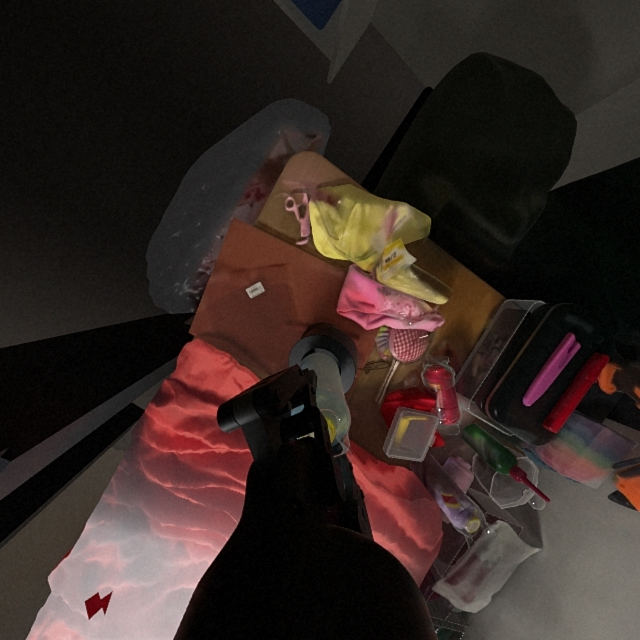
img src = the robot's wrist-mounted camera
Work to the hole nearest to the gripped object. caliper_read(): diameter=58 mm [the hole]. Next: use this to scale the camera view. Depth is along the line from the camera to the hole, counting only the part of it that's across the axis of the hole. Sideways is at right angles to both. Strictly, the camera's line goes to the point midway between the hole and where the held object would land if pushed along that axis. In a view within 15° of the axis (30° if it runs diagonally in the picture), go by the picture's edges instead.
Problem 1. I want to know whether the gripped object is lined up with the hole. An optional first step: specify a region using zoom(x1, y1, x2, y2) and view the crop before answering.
zoom(250, 340, 370, 460)
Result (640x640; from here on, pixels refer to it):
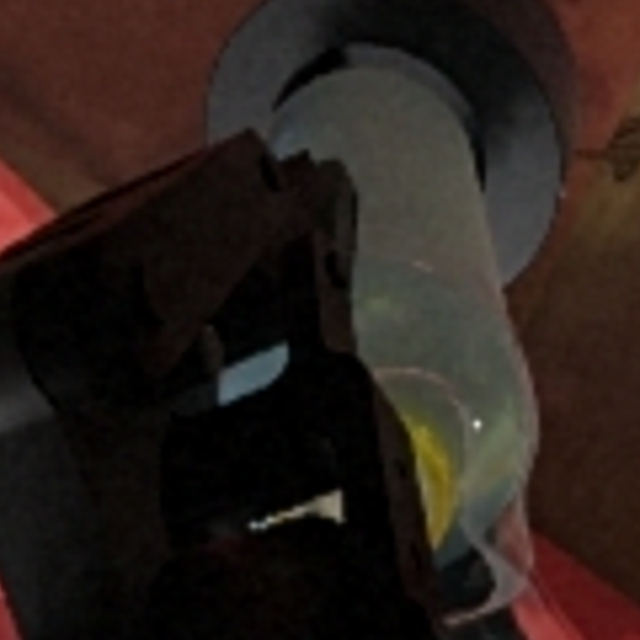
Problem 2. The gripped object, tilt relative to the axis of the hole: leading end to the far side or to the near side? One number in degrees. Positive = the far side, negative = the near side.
14
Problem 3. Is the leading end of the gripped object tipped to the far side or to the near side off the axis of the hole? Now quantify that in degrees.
14 degrees to the far side
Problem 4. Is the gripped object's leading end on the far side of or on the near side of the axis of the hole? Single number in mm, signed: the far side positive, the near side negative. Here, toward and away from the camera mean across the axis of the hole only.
-0.1
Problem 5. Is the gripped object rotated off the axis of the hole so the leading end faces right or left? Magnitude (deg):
12 degrees left
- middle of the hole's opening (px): (374, 151)
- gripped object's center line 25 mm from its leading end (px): (363, 209)
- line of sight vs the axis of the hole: 31 degrees
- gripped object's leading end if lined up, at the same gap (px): (364, 167)
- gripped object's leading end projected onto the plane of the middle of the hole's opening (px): (374, 151)
